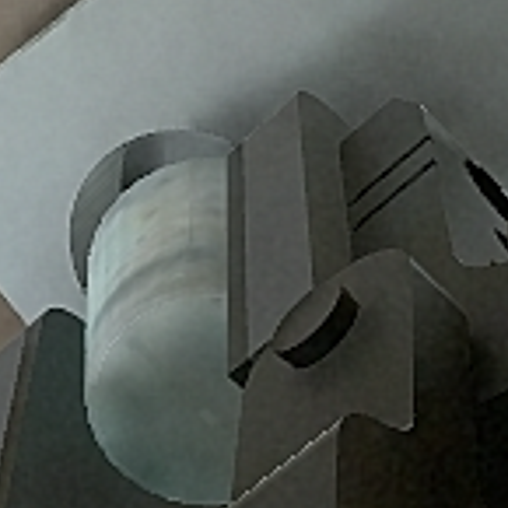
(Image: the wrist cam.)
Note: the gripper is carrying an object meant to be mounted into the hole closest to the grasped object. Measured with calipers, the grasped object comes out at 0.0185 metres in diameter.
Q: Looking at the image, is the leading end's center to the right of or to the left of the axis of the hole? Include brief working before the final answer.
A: Leading end at (215, 276), hole at (191, 252)
Gap along the axis ≈ 8.8 mm
Pushed straight in, it lands at (250, 232)
Its miss has a component of 59.5 px right
Scale that way ≈ 12.63 px/mm
Offset = 59.5 / 12.63 = 4.7 mm
Answer: Right
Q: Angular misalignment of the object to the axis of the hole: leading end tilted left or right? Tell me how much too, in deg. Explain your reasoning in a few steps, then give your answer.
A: Leading end at (215, 276)
10 mm back along its center line: (212, 335)
If it were straight, that would be at (173, 331)
The difference has a component of 38.4 px right
At about 13.98 px/mm, that's 38.4 / 13.98 = 2.7 mm
Its rear end leans asin(2.7 / 10) = 16° that way, so its leading end points left
Answer: 16 degrees left
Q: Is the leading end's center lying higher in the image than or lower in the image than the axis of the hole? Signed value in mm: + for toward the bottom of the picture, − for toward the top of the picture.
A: -2.1
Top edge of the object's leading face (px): (213, 157)
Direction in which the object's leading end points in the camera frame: [-0.04, -0.36, 0.93]
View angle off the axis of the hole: 28 degrees
